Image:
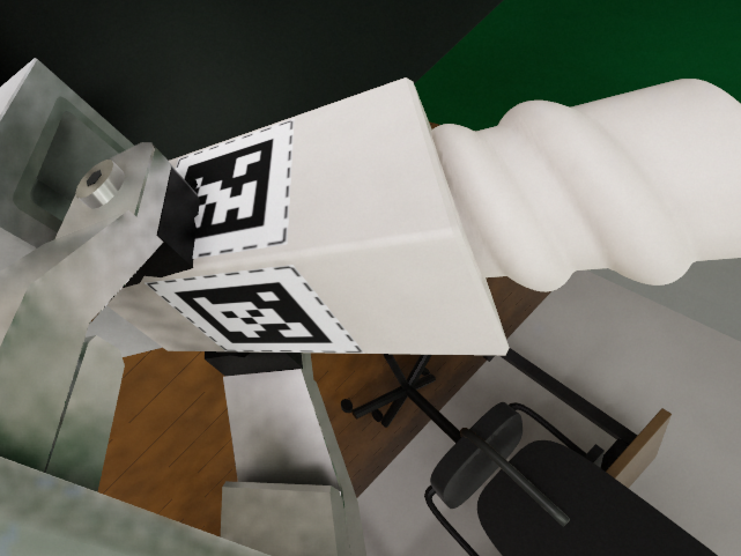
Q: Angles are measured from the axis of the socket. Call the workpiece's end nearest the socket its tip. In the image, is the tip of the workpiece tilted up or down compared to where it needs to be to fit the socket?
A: up
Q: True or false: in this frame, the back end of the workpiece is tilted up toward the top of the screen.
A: False
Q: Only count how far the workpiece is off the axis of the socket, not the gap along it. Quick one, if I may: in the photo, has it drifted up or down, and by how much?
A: Down, 23 mm
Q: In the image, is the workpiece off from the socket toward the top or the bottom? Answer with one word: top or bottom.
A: bottom
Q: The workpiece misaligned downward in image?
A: Yes
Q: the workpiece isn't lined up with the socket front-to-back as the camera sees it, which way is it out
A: forward, toward the camera
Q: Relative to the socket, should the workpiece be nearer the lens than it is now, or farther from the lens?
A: Farther
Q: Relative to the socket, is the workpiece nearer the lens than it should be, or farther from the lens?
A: Nearer
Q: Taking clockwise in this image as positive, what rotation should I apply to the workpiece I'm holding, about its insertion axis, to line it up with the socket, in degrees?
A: -6°
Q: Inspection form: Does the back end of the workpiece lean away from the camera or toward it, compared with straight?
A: The back end leans 7° toward the camera.
